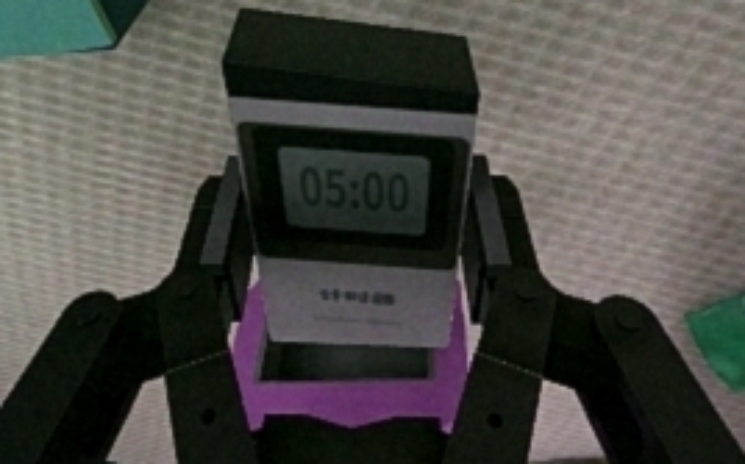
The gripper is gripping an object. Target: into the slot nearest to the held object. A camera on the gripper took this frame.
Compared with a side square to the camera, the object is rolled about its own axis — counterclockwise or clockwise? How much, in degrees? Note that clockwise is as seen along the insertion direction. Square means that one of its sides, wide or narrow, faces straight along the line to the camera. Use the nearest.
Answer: counterclockwise, 1 degree
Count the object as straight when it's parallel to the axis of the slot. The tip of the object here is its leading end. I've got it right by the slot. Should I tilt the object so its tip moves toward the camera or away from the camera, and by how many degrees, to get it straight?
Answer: Tip toward the camera, 5°
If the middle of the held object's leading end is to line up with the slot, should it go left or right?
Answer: left
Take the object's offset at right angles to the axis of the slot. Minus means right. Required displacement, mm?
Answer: 7.9 mm
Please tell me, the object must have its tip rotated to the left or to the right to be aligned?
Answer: To the right.
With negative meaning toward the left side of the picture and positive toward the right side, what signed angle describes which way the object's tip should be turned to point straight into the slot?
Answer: +11°
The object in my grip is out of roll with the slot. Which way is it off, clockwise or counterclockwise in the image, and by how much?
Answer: Counterclockwise, by 2°.
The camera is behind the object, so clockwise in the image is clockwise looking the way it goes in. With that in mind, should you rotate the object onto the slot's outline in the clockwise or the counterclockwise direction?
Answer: Rotate it in the clockwise direction.
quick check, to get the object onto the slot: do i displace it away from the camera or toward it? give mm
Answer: away from the camera, 10.4 mm
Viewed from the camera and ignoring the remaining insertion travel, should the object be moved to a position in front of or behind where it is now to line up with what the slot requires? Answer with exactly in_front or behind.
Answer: behind
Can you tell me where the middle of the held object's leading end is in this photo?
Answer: (359, 313)
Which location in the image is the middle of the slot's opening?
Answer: (344, 344)
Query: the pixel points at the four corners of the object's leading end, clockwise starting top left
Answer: (278, 280), (441, 286), (448, 349), (270, 342)
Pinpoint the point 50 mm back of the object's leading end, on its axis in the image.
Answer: (363, 205)
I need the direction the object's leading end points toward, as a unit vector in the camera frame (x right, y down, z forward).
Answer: [0.00, 0.80, 0.60]
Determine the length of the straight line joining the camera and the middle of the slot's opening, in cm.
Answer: 24.0 cm
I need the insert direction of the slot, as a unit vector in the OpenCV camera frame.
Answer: [0.20, 0.81, 0.55]
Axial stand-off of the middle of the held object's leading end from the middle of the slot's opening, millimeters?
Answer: 28.1 mm
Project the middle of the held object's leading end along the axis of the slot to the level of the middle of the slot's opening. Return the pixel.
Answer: (374, 362)
